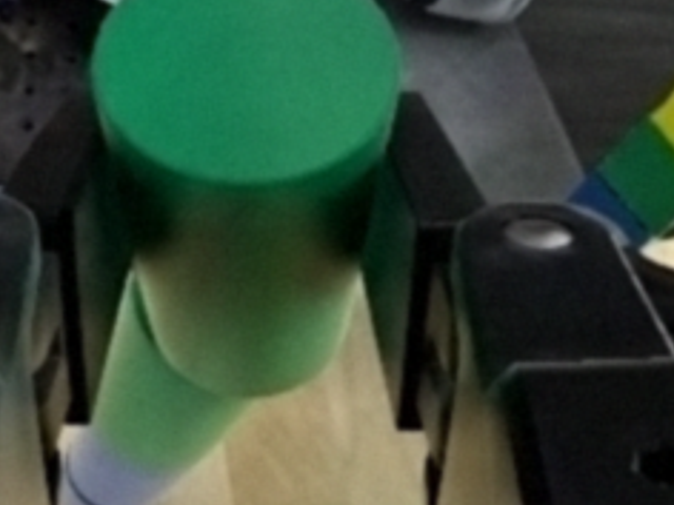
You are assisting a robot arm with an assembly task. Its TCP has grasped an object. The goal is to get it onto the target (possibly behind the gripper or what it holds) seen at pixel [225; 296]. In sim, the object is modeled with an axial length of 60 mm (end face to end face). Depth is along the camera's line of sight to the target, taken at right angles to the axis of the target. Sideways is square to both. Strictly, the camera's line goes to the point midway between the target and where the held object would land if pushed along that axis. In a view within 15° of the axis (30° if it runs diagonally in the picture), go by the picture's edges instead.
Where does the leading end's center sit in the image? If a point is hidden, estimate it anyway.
(249, 308)

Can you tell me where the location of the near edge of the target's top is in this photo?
(179, 367)

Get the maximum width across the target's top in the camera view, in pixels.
188 px

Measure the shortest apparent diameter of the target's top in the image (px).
159 px

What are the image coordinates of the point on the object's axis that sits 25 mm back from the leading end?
(247, 229)

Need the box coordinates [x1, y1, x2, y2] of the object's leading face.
[149, 224, 348, 399]

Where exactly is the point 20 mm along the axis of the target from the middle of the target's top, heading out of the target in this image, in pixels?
(260, 237)

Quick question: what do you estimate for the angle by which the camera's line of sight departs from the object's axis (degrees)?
23.6°

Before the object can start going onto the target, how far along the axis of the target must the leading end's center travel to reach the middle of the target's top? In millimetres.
6.4 mm

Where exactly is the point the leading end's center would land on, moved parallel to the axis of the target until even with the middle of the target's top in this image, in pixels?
(238, 324)

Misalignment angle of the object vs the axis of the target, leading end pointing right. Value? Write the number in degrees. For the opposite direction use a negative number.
13.1

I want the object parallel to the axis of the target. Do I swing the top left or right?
right

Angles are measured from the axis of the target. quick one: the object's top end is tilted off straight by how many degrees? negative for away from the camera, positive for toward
+8.7°

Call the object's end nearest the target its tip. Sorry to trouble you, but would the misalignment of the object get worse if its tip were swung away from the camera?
Yes

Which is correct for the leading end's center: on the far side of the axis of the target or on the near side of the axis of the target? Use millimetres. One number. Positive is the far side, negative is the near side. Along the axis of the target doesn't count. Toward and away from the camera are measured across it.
-3.2

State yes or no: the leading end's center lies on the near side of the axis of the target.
yes

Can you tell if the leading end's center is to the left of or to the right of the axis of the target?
right

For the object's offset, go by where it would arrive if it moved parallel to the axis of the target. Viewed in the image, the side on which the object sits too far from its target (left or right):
Right
